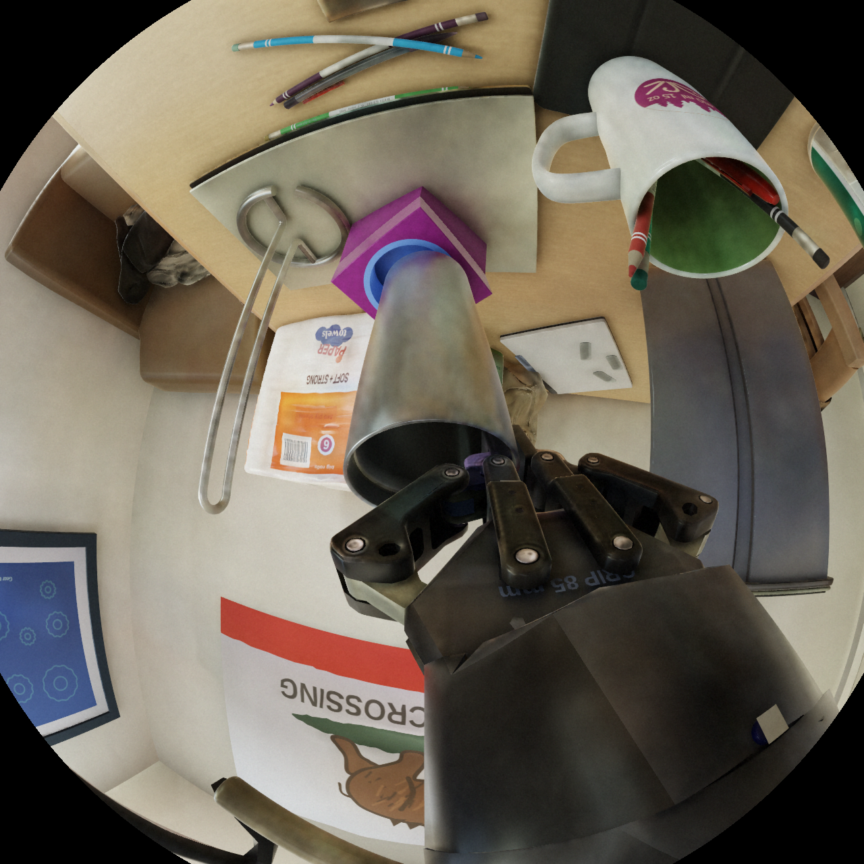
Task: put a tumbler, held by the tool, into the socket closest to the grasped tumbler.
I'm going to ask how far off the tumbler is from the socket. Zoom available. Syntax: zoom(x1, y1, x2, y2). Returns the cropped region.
zoom(280, 220, 620, 560)
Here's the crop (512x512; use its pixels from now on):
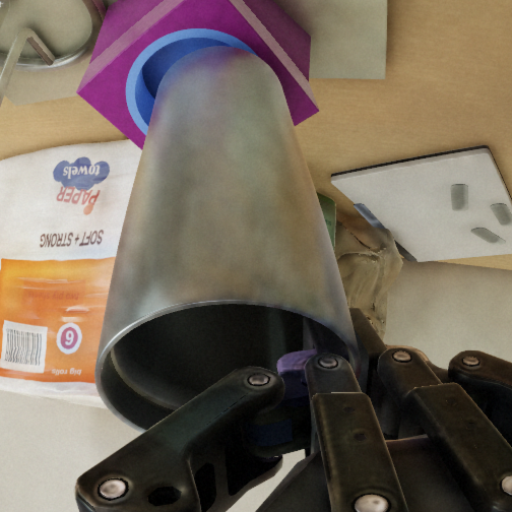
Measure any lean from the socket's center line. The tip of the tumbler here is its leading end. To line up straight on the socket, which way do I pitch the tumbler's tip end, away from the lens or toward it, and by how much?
Toward the lens, 2°
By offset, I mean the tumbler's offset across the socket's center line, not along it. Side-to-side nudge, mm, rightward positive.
-12.8 mm
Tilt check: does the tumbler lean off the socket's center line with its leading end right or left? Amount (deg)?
0 degrees
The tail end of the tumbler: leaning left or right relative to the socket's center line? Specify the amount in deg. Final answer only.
0 degrees
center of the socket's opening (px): (197, 95)
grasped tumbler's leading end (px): (220, 103)
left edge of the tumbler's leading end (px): (156, 104)
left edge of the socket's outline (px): (135, 97)
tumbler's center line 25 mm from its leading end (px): (220, 123)
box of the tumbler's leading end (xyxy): [156, 45, 282, 156]
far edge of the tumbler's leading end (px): (219, 156)
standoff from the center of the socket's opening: 0.0114 m
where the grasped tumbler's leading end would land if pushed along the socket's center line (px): (219, 95)
